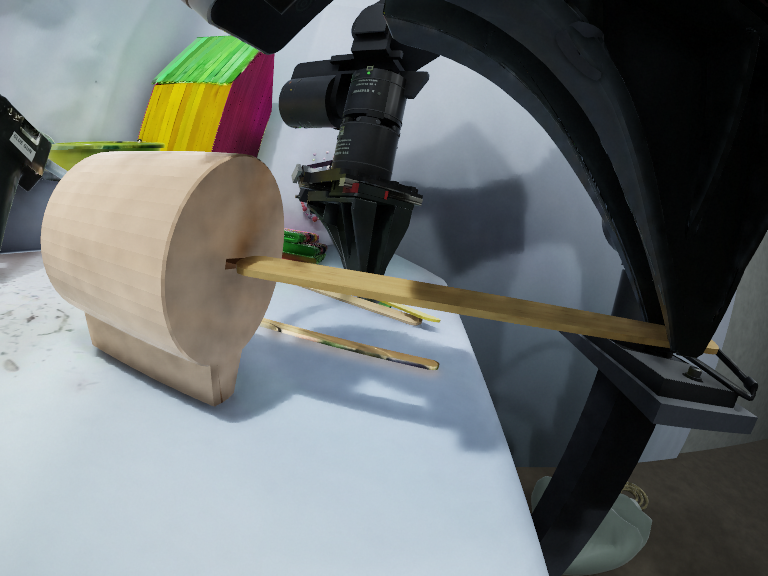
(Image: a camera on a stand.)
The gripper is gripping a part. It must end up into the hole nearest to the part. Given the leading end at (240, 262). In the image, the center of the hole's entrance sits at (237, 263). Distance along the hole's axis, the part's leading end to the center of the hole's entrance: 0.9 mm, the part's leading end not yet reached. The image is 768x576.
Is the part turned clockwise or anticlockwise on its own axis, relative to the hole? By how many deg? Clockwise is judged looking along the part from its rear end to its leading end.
Anticlockwise, 15 degrees
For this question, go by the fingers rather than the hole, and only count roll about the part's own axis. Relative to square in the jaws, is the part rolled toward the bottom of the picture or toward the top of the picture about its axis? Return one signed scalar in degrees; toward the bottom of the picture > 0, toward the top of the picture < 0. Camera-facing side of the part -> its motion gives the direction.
2
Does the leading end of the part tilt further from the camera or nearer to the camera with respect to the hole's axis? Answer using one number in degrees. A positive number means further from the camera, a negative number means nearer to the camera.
0
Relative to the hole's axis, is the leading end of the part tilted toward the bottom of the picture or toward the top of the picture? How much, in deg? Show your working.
Leading end at (240, 262)
50 mm back along its center line: (434, 296)
If it were straight, that would be at (432, 306)
The difference has a component of 9.9 px toward the top of the picture
At about 4.38 px/mm, that's 9.9 / 4.38 = 2.3 mm
Its rear end leans asin(2.3 / 50) = 3° that way, so its leading end points toward the bottom of the picture
Final answer: Down, 3 degrees
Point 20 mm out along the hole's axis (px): (306, 278)
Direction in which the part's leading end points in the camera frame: [-0.98, -0.17, 0.12]
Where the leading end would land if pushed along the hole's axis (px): (237, 262)
